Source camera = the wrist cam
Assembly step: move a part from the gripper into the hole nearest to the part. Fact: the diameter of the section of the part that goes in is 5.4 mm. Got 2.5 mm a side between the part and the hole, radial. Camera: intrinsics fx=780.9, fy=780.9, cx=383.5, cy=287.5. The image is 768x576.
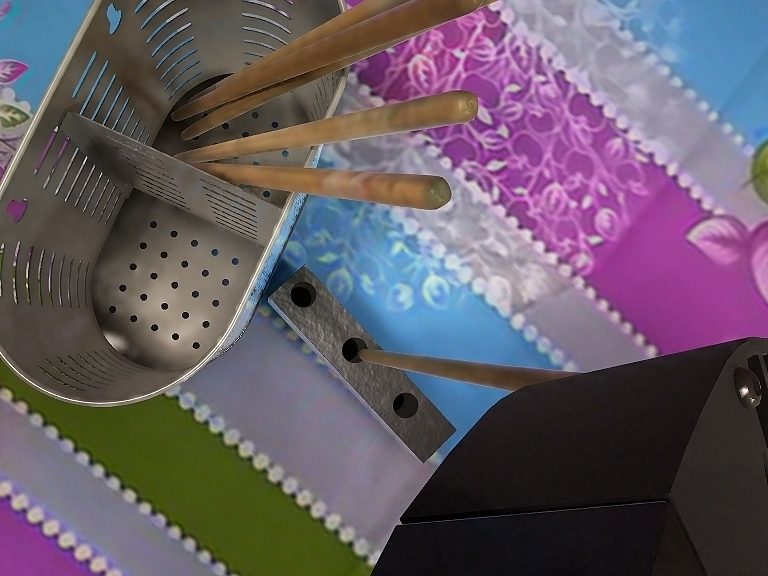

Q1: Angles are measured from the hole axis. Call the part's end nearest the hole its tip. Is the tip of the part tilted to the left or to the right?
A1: The tip is tilted to the left.

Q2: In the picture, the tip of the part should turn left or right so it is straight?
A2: right

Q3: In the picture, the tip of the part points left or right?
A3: left

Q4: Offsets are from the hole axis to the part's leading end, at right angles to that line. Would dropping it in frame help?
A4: No

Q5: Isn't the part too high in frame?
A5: No

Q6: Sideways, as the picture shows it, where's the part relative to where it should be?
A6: Too far right

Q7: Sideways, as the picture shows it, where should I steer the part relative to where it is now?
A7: Further left
